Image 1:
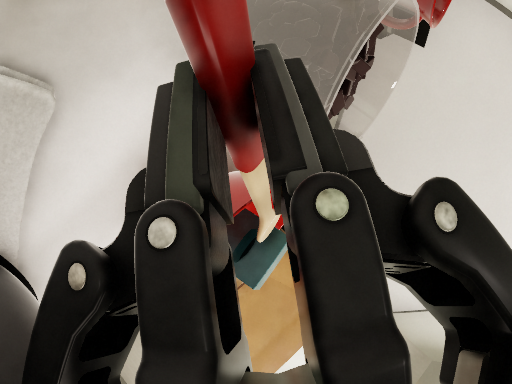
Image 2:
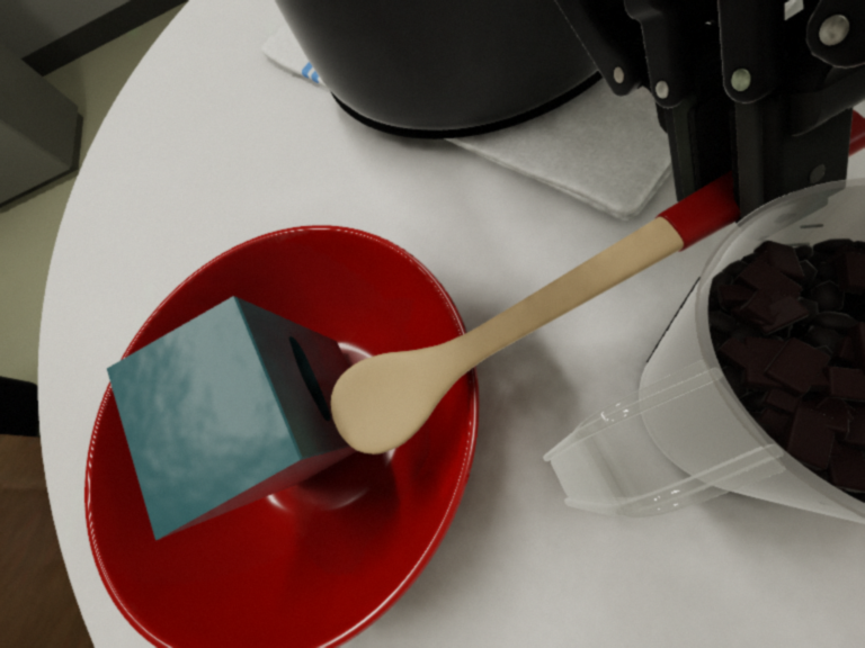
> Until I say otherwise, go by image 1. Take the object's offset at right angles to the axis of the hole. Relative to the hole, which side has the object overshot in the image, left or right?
Right

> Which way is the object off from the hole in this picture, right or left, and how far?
Right, 21.8 mm

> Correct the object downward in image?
Yes

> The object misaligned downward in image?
No
